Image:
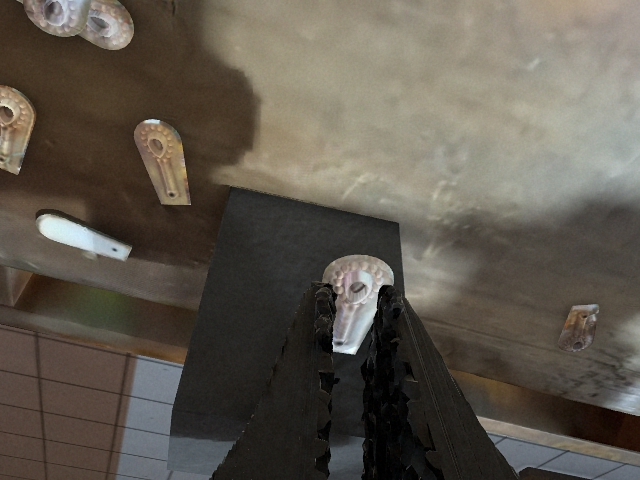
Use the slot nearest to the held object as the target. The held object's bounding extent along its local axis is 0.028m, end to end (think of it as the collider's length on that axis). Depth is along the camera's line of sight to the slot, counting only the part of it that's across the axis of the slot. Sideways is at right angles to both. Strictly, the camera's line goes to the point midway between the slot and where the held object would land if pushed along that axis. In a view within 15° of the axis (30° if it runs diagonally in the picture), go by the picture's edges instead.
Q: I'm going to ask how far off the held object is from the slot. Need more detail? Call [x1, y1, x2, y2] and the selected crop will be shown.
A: [230, 190, 450, 410]
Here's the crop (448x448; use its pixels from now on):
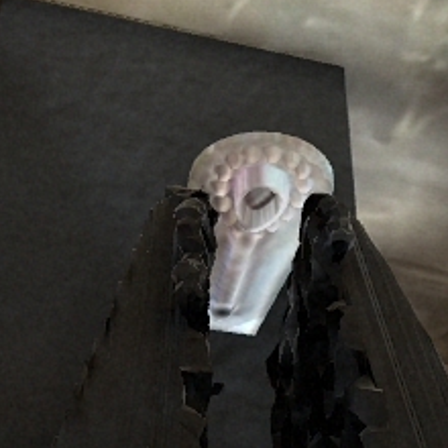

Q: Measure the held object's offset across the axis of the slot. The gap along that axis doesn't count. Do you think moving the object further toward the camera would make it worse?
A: No

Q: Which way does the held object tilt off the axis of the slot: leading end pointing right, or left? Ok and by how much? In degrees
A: right, 4 degrees

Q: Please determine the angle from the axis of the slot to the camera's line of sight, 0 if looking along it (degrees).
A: 31 degrees

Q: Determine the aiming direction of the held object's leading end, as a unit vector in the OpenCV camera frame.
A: [-0.16, 0.68, 0.71]

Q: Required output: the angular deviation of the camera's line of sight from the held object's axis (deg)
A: 33 degrees

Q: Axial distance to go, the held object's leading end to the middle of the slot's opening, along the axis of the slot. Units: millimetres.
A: 11 mm

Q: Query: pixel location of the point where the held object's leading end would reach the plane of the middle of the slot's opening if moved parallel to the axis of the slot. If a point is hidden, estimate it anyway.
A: [186, 378]

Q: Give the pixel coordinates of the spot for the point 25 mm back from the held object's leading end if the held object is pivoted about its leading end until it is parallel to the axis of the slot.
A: [292, 168]

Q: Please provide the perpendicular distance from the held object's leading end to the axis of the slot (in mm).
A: 2 mm
